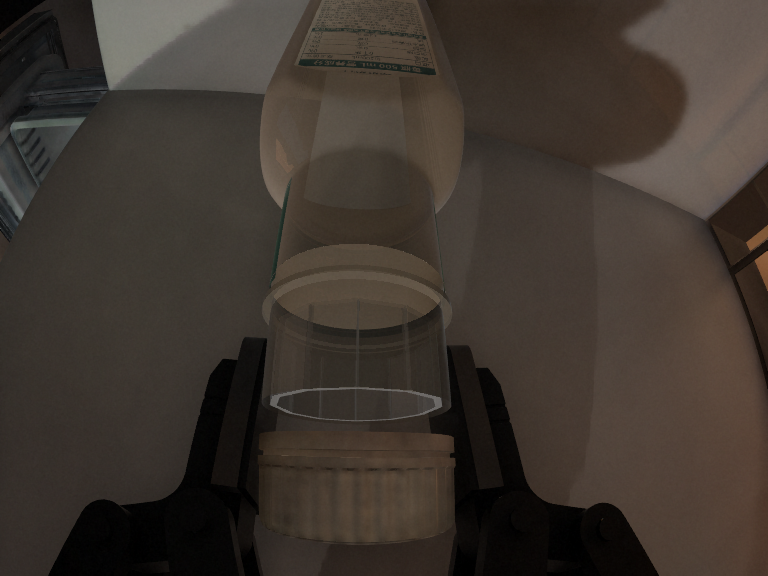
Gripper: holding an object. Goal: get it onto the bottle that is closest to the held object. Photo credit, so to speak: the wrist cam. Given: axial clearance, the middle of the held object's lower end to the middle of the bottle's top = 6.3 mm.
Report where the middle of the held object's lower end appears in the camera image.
x=356, y=440

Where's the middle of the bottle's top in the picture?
x=356, y=408

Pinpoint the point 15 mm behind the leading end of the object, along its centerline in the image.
x=357, y=509

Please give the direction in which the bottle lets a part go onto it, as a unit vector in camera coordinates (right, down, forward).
[-0.02, -0.87, 0.49]

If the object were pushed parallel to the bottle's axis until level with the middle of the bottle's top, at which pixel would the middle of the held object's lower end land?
x=356, y=412

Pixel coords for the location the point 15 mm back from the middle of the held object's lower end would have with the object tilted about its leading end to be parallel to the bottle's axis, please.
x=357, y=509

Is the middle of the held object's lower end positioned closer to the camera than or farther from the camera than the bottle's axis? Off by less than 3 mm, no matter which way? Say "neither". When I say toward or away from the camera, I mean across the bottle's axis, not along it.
farther

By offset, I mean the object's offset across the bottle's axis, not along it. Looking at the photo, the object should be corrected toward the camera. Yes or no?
Yes

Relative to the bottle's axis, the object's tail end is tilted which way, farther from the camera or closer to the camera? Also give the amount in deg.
farther, 1°

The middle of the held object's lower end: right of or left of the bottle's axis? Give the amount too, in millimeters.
right, 0.1 mm

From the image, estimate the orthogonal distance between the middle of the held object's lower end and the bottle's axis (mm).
5.1 mm
